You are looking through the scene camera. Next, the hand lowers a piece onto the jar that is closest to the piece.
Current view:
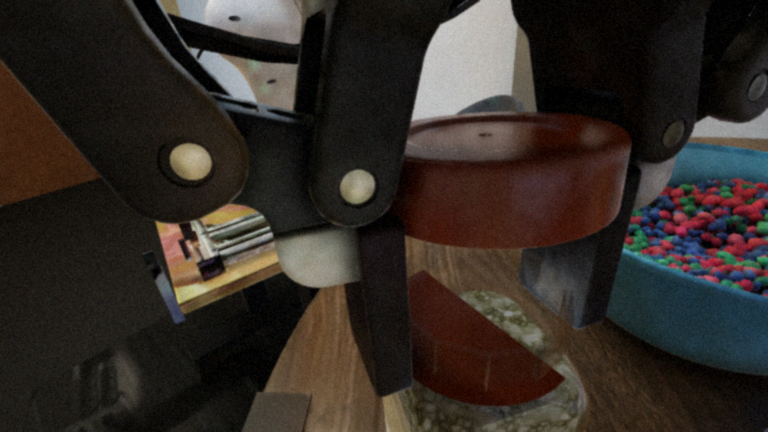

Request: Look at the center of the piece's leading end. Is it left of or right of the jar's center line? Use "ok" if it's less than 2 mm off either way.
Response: ok
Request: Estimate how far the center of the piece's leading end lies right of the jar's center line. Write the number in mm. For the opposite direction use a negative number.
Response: -0.5
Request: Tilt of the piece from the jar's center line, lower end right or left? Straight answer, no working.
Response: Right
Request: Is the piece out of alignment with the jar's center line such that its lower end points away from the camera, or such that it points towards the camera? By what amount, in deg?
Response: 6 degrees towards
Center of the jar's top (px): (478, 285)
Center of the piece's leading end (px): (483, 194)
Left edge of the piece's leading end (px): (372, 191)
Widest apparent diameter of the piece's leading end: 251 px
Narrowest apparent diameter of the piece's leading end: 88 px
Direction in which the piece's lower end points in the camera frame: [0.08, 0.92, 0.39]
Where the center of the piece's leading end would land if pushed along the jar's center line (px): (475, 285)
